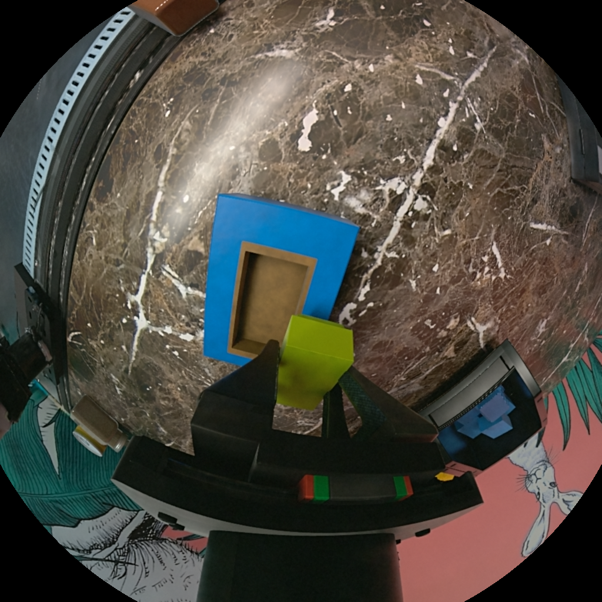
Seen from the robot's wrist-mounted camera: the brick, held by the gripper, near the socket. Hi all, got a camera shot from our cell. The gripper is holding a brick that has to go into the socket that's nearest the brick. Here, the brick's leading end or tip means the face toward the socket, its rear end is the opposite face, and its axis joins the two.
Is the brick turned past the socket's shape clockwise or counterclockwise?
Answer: clockwise

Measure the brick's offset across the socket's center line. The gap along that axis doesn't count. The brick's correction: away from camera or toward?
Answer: Toward the camera.

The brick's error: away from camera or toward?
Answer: Away from the camera.

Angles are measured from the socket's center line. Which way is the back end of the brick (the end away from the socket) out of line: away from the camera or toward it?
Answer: Away from the camera

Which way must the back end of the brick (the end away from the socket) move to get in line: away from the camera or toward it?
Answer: Toward it

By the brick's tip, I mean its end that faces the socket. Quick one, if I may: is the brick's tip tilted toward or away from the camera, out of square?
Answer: Toward

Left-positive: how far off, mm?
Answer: -27.8 mm

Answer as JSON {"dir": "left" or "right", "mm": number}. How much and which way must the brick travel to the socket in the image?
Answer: {"dir": "left", "mm": 27.8}

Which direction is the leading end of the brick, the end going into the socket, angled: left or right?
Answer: right

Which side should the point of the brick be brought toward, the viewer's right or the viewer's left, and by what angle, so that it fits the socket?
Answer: The viewer's left, 2°

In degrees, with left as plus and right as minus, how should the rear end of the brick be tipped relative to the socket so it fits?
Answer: -2°
